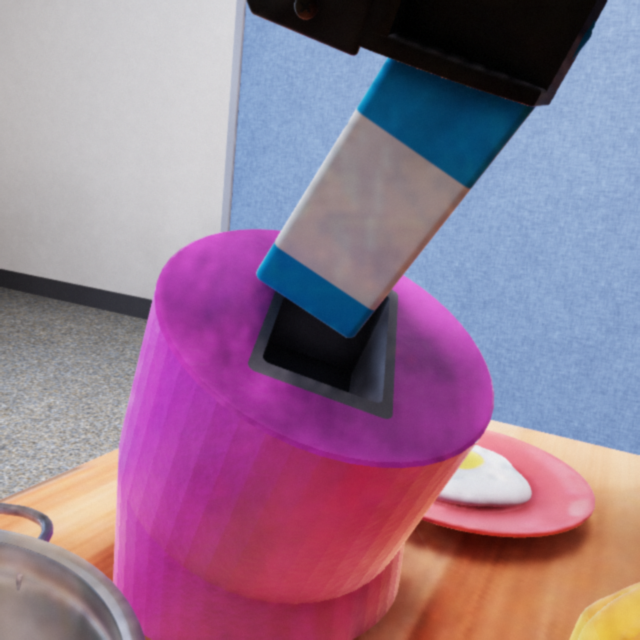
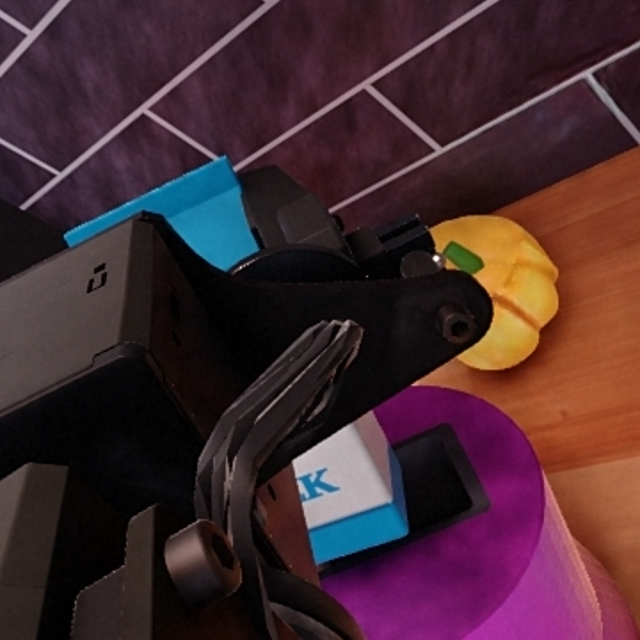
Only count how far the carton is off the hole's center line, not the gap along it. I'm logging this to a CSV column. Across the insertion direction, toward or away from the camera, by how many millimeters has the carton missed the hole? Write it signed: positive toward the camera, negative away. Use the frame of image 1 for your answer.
-12.6

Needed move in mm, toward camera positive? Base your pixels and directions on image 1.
12.6 mm

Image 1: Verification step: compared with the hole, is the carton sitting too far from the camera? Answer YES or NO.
YES

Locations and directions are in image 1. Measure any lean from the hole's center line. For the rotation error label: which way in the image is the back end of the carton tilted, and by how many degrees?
Right, 11°

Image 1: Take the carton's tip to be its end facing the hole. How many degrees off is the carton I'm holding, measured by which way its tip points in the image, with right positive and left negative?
-11°

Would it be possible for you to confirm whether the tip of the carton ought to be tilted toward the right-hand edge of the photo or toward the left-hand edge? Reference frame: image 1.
It ought to be tilted toward the right-hand edge.

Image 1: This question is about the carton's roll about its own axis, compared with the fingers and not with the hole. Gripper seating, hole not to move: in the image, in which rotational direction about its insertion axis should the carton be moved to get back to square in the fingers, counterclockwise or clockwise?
Counterclockwise

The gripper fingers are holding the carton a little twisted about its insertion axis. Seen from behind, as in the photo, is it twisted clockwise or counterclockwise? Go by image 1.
Clockwise

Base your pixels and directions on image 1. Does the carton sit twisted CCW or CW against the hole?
It sits twisted 7° CW.

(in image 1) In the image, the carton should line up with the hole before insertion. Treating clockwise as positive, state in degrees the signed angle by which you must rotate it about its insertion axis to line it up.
-7°

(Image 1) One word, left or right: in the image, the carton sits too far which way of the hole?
left

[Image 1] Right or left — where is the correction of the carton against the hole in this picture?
Right

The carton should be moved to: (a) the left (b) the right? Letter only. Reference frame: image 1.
b
